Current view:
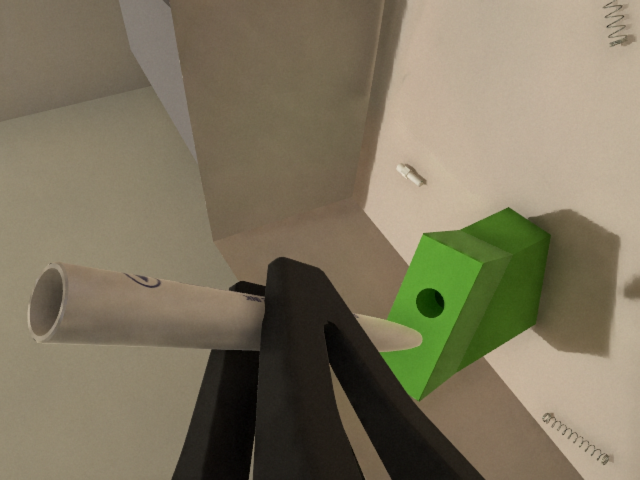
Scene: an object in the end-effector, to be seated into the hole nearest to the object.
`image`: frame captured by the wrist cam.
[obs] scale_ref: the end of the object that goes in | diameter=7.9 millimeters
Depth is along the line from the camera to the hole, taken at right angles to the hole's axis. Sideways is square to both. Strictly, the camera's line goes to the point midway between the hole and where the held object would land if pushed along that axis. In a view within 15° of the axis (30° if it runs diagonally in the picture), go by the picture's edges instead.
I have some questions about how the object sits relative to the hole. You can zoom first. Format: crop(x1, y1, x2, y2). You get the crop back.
crop(350, 260, 490, 400)
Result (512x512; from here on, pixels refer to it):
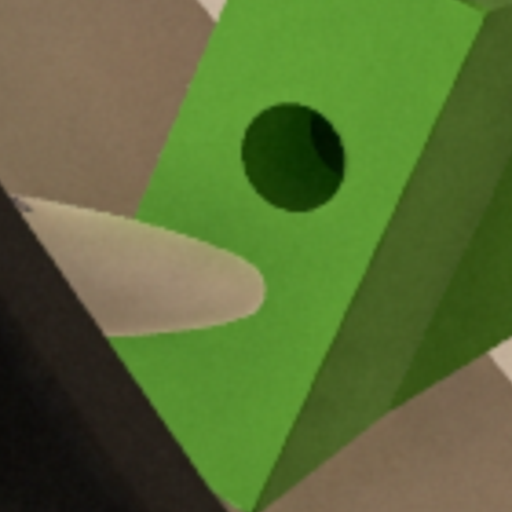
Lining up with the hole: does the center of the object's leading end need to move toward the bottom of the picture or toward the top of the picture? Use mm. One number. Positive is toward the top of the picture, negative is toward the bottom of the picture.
8
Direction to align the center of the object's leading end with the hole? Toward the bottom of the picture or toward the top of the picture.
up
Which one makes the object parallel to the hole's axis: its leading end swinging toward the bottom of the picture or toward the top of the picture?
up
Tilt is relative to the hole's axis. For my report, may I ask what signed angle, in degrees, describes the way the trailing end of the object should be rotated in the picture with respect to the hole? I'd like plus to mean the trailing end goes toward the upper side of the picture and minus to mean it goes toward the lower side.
-14°
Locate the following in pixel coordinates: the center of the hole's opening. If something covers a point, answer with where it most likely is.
(292, 157)
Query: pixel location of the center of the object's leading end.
(241, 288)
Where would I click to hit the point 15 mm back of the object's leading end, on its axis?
(152, 280)
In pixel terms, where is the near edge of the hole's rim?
(339, 135)
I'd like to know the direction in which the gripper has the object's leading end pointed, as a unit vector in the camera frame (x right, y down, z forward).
[0.60, 0.21, 0.77]
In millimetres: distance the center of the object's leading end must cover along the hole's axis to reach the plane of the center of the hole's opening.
13 mm
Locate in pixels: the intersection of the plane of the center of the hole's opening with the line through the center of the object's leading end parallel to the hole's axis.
(303, 256)
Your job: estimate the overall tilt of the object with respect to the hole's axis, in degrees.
15°
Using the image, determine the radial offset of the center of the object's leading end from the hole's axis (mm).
9 mm
